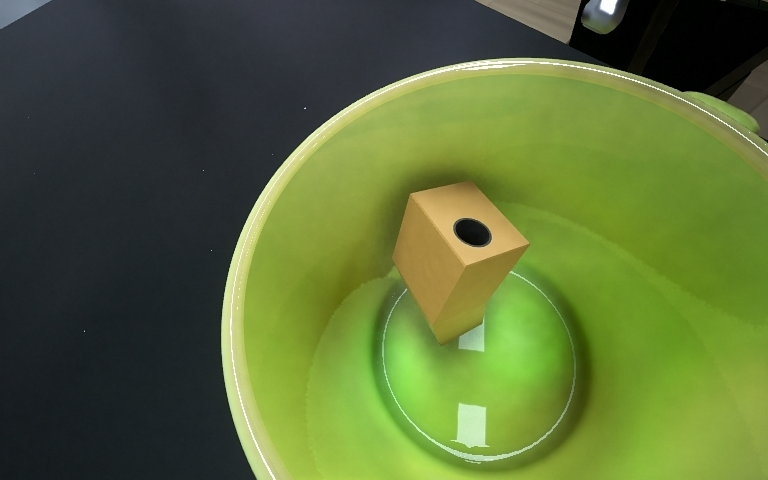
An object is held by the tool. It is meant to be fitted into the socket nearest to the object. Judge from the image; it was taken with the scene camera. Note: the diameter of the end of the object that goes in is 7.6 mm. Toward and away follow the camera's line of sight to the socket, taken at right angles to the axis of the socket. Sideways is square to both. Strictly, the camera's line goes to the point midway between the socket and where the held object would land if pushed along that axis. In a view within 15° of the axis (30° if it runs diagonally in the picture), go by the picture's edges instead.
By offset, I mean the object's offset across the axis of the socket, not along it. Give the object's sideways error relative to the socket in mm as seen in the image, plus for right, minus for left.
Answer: +2 mm

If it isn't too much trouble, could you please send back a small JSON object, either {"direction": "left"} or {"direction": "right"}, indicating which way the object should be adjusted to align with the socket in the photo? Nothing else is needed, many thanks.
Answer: {"direction": "left"}

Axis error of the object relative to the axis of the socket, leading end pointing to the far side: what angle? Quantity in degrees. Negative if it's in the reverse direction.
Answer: -13.8

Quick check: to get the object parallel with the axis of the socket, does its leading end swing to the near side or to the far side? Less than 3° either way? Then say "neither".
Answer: far side

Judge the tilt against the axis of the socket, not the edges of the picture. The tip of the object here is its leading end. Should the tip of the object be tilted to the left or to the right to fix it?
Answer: The tip should be tilted to the right.

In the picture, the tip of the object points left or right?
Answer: left

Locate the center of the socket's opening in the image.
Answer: (472, 232)

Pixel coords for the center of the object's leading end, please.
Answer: (592, 29)

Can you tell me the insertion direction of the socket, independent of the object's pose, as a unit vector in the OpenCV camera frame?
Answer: [-0.15, 0.65, 0.74]

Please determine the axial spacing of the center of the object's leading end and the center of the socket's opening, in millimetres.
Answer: 44

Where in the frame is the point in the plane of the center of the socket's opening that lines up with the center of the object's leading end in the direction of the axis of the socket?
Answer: (479, 233)
